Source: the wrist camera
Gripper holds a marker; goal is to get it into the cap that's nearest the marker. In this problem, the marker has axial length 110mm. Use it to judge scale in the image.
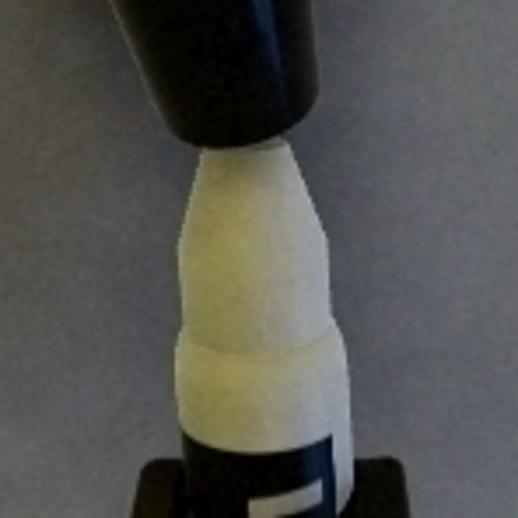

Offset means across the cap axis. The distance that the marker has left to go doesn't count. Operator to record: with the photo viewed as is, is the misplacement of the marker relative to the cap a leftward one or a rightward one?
Leftward
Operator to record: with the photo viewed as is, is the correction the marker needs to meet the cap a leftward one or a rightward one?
Rightward
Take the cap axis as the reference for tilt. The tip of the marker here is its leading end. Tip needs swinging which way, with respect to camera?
Toward the camera.
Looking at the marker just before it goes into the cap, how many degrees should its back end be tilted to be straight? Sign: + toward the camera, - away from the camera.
-25.8°
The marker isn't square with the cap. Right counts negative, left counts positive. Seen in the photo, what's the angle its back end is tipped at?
11.0°
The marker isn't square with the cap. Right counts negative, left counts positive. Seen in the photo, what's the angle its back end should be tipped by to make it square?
-11.0°
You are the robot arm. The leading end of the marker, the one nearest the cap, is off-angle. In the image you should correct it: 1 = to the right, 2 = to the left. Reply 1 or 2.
2
